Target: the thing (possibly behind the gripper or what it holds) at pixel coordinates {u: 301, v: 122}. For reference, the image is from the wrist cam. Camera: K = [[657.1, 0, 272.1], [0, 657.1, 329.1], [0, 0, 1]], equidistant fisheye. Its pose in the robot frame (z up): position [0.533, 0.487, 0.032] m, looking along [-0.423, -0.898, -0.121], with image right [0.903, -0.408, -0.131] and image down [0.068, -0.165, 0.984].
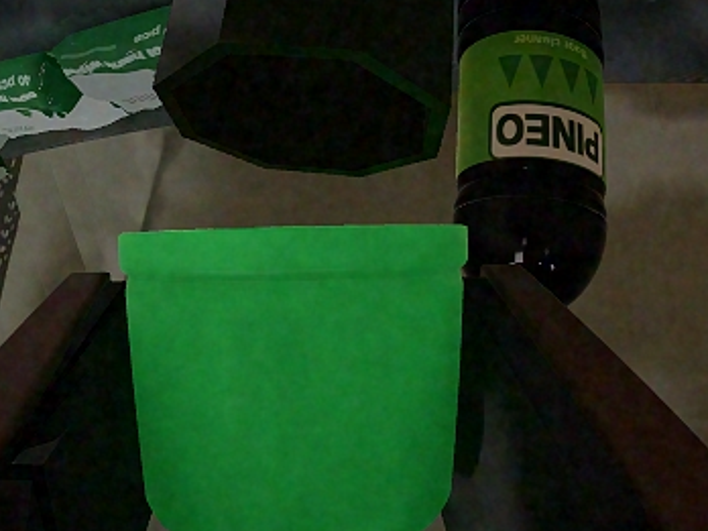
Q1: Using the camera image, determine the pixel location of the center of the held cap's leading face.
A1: (292, 226)

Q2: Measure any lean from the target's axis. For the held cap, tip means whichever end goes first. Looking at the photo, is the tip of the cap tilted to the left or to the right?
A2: To the left.

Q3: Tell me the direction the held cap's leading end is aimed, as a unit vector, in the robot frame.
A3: [-0.03, 0.31, -0.95]

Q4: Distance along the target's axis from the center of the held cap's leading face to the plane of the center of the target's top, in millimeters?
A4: 7.3 mm

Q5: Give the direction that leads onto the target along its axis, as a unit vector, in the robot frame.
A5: [0.00, 0.00, -1.00]

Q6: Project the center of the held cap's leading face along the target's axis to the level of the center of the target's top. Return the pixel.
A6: (302, 149)

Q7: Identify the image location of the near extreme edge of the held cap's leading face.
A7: (303, 226)

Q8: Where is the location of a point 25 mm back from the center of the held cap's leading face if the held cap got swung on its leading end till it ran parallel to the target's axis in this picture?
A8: (254, 514)

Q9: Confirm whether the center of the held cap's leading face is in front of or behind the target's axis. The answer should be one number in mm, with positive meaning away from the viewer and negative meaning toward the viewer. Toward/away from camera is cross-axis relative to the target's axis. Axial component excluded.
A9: 5.8

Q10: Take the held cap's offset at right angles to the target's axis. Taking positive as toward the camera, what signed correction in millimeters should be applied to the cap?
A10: +5.8 mm

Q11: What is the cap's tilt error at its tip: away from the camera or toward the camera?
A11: The tip is off by 16.1° toward the camera.

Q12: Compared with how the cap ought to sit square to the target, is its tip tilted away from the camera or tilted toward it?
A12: Toward it
